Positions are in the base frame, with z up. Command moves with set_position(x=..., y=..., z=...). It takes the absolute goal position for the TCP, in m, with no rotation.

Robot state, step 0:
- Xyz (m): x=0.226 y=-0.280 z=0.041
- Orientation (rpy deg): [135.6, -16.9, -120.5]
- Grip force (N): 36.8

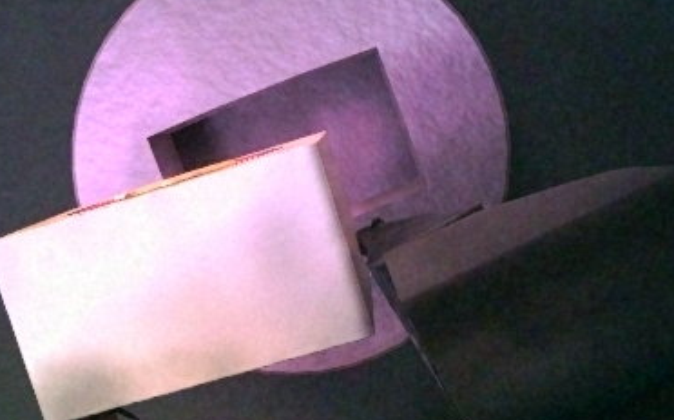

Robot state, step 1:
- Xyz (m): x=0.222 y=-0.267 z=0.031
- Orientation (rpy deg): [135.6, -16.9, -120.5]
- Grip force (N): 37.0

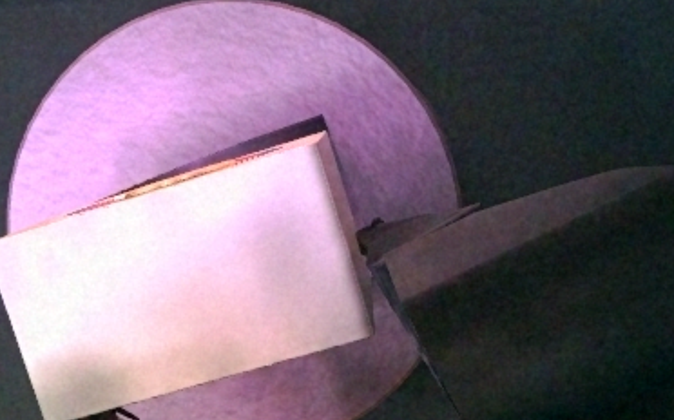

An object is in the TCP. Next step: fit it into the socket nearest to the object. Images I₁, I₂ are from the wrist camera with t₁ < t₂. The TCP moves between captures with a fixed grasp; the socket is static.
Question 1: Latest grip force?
37.0 N
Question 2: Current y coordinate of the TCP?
-0.267
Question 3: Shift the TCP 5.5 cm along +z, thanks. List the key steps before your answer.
Now at x=0.222 y=-0.267 z=0.031
Move by x=0.000 y=0.000 z=0.055
x: 0.222 + 0.000 = 0.222
y: -0.267 + 0.000 = -0.267
z: 0.031 + 0.055 = 0.086
So: set_position(x=0.222, y=-0.267, z=0.086)
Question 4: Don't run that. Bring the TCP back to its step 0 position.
set_position(x=0.226, y=-0.280, z=0.041)
